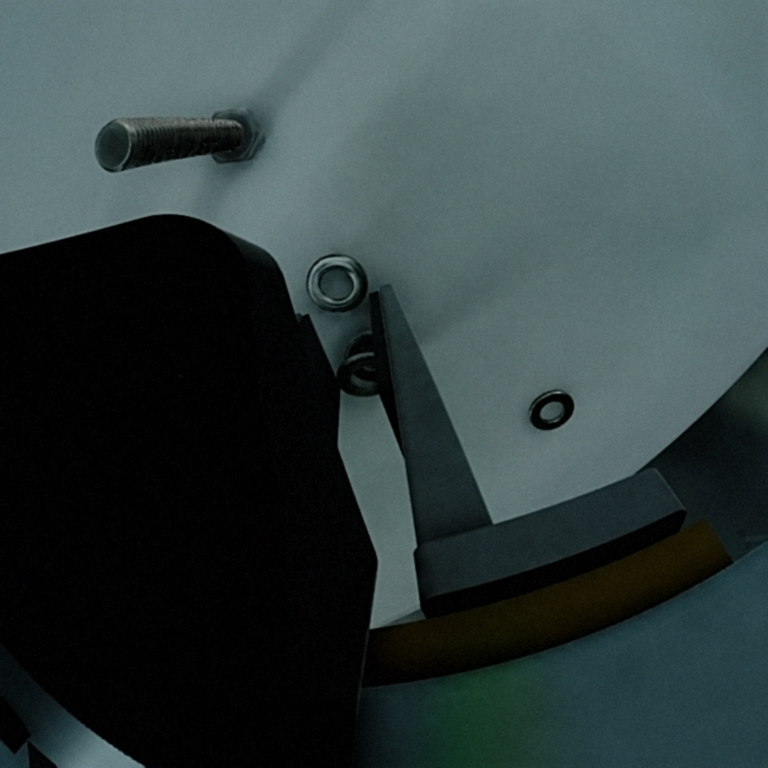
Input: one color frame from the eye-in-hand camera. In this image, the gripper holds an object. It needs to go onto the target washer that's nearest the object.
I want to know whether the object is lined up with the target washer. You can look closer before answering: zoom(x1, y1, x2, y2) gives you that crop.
zoom(290, 290, 420, 420)
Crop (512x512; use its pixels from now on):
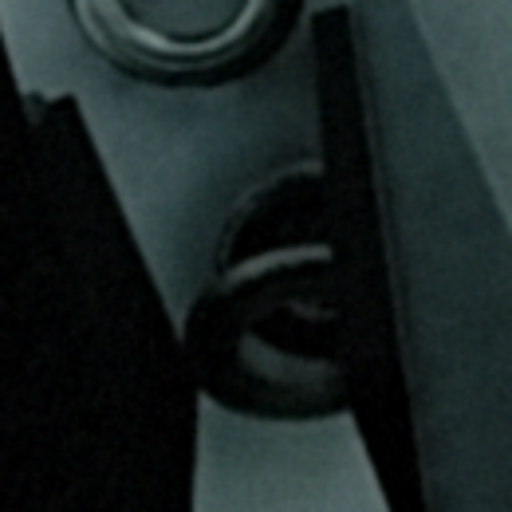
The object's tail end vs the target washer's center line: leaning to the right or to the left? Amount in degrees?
right, 11 deg
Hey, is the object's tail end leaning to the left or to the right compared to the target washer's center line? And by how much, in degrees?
right, 11 deg
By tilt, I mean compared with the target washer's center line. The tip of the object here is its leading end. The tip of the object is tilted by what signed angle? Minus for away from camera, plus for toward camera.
+13°
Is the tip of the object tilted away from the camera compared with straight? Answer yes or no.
no
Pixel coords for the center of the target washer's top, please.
(327, 270)
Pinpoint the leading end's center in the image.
(301, 330)
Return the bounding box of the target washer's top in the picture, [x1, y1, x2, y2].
[215, 171, 438, 363]
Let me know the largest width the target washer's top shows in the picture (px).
224 px
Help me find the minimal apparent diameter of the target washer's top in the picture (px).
191 px
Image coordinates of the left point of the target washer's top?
(214, 260)
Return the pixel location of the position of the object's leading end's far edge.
(290, 407)
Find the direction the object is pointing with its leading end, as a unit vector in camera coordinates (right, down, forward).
[-0.14, -0.74, 0.66]
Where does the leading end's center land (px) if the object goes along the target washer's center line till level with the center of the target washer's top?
(307, 272)
